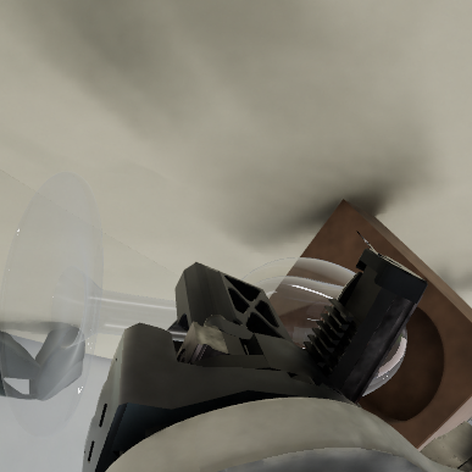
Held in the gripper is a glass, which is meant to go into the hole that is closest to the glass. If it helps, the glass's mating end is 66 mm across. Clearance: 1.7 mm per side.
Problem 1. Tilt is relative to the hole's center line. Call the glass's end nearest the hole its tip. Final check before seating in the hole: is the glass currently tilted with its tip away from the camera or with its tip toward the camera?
It is tilted with its tip 6° away from the camera.
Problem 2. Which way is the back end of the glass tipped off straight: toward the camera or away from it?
The back end is tipped toward the camera.
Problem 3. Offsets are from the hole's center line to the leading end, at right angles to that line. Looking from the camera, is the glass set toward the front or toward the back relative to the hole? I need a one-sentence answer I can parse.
It is set toward the back.
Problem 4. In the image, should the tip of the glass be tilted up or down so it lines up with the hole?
down
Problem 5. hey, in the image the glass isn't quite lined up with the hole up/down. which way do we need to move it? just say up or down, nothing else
down
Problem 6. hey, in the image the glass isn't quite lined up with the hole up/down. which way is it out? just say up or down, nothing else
up
